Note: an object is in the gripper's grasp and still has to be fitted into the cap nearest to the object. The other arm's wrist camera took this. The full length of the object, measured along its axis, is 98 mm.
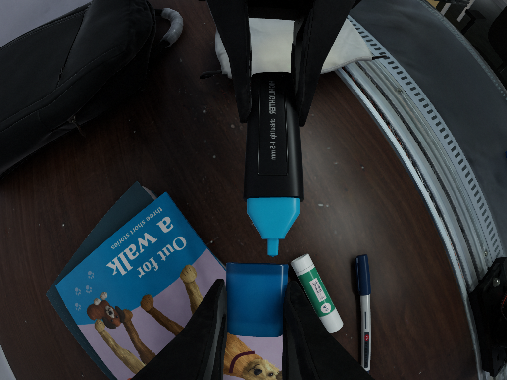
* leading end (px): [272, 257]
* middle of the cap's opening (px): [257, 263]
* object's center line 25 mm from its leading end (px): [273, 201]
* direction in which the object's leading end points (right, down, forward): [-0.03, 0.96, -0.28]
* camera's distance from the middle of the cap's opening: 10.4 cm
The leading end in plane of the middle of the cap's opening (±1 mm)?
no
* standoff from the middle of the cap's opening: 0.0031 m
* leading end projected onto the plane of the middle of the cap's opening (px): [272, 264]
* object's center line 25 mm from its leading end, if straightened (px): [273, 201]
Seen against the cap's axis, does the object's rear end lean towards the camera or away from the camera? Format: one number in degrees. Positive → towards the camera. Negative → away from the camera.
-1
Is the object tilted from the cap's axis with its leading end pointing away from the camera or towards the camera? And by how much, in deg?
1° towards
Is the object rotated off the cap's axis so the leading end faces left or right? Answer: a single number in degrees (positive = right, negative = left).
0
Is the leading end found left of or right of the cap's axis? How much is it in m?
0.0066 m right
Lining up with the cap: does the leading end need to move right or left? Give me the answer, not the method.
left
